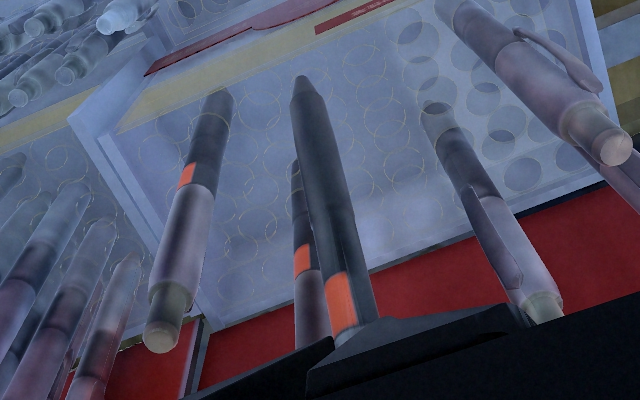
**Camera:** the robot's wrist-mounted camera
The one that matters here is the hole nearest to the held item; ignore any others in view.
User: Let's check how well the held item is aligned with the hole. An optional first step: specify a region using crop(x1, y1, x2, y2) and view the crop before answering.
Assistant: crop(240, 30, 390, 180)
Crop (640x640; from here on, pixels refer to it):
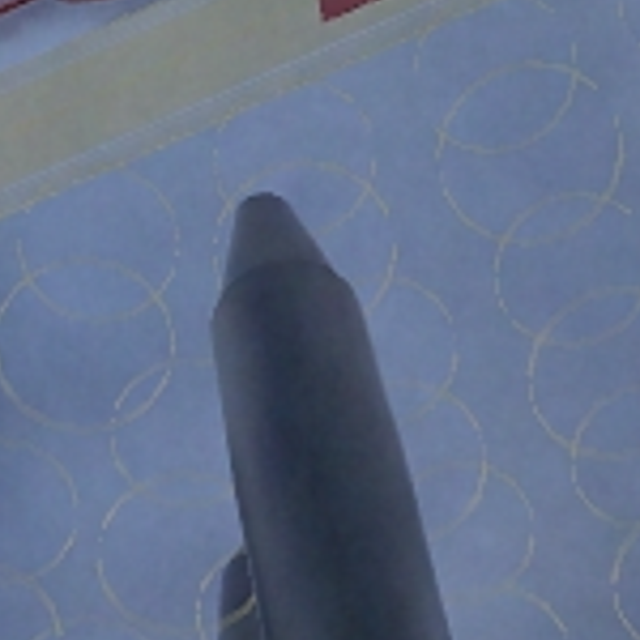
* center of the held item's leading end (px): (260, 207)
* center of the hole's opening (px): (304, 253)
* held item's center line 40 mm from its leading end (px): (346, 598)
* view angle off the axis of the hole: 14°
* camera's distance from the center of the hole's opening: 20.0 cm
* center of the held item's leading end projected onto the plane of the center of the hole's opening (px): (260, 195)
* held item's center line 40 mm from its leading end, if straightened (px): (265, 375)

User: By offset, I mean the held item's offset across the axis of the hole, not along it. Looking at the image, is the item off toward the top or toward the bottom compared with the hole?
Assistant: It's off toward the top of the image.

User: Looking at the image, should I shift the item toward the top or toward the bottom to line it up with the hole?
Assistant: Shift it toward the bottom of the image.

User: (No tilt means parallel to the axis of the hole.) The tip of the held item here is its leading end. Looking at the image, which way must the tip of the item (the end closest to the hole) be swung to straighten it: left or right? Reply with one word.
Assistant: right

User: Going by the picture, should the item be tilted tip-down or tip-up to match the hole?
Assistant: tip-down

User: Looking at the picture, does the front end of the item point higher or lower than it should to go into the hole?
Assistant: higher
